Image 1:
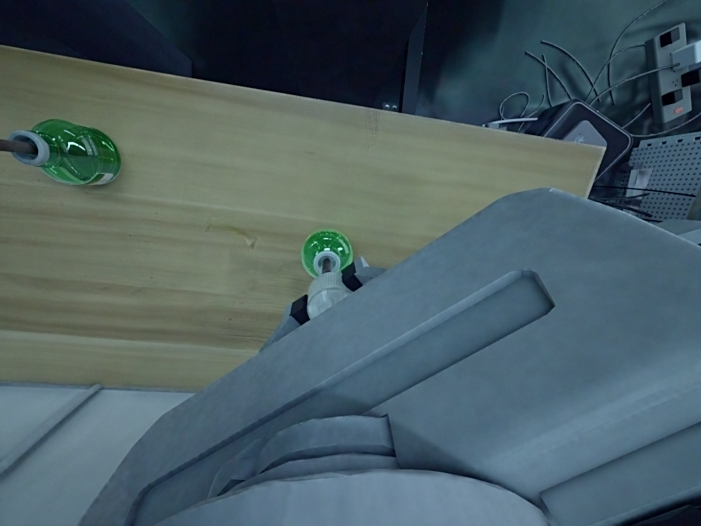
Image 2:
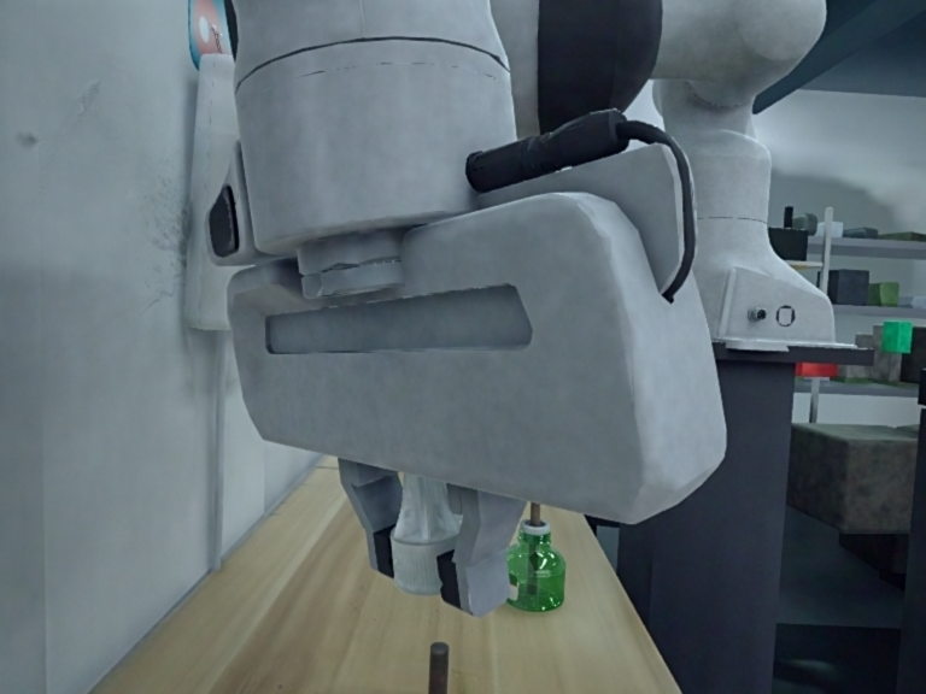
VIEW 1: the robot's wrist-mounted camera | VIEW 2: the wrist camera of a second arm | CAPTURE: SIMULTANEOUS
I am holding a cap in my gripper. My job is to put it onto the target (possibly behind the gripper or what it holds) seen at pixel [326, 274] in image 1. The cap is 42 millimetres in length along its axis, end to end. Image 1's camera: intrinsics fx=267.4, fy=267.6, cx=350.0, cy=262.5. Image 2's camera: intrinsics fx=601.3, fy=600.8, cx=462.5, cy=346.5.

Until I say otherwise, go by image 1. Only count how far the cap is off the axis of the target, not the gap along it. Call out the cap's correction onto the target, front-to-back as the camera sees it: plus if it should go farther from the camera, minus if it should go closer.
-2.9 mm

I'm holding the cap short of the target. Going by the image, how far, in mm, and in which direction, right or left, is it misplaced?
3.7 mm, right

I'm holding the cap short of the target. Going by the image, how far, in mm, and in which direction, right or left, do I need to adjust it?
3.7 mm, left

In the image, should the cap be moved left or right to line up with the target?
Left

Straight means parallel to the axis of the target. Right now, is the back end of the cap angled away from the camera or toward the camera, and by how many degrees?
Away from the camera, 9 degrees

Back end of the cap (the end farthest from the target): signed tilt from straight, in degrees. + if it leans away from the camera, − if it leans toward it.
9°
